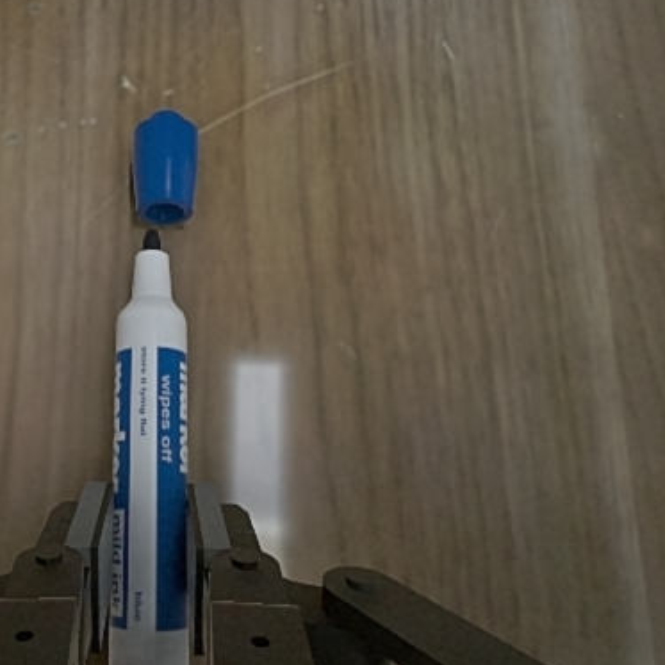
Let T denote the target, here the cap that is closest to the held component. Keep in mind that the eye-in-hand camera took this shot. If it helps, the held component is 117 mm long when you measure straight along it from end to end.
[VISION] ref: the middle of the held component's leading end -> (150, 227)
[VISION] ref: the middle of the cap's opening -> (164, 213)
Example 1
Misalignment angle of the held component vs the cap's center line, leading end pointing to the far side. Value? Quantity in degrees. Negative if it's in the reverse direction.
1
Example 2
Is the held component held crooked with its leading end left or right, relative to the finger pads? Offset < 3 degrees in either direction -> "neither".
neither
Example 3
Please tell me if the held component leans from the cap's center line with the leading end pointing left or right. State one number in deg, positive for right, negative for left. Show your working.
Leading end at (150, 227)
50 mm back along its center line: (148, 409)
If it were straight, that would be at (145, 410)
The difference has a component of 2.6 px right
At about 3.97 px/mm, that's 2.6 / 3.97 = 0.7 mm
Its rear end leans asin(0.7 / 50) = 1° that way, so its leading end points left
=> -1
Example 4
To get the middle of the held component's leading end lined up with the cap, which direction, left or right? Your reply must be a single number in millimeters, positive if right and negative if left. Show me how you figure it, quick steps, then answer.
Leading end at (150, 227), cap at (164, 213)
Gap along the axis ≈ 2.9 mm
Pushed straight in, it lands at (150, 217)
Its miss has a component of 14.2 px left
Scale that way ≈ 3.71 px/mm
Offset = 14.2 / 3.71 = 3.8 mm
=> 3.8
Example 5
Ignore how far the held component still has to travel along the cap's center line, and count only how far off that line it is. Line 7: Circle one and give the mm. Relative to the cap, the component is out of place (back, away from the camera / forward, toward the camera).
Back, away from the camera, 2.6 mm
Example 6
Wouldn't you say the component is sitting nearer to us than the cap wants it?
No
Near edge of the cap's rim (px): (165, 204)
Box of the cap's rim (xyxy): [145, 204, 184, 222]
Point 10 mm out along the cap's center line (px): (164, 248)
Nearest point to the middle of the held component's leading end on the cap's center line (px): (164, 223)
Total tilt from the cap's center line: 1 degree
